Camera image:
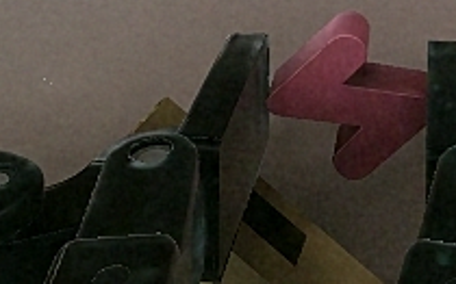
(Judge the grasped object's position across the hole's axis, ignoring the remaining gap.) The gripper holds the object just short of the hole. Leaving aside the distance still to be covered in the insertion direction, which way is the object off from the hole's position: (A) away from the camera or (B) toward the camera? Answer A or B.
A
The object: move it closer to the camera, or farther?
Closer
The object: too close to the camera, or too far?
Too far
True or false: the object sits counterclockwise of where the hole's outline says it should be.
True.
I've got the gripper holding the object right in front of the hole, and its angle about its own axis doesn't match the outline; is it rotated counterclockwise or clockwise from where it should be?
It's rotated 12° counterclockwise from where it should be.
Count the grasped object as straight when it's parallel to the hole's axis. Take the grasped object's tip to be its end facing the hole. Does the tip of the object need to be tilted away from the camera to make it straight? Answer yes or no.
no
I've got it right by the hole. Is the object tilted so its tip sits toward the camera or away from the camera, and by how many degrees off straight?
Tip away from the camera, 5°
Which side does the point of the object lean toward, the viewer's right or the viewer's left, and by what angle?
The viewer's left, 7°
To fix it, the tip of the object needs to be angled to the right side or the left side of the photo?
It needs to be angled to the right side.
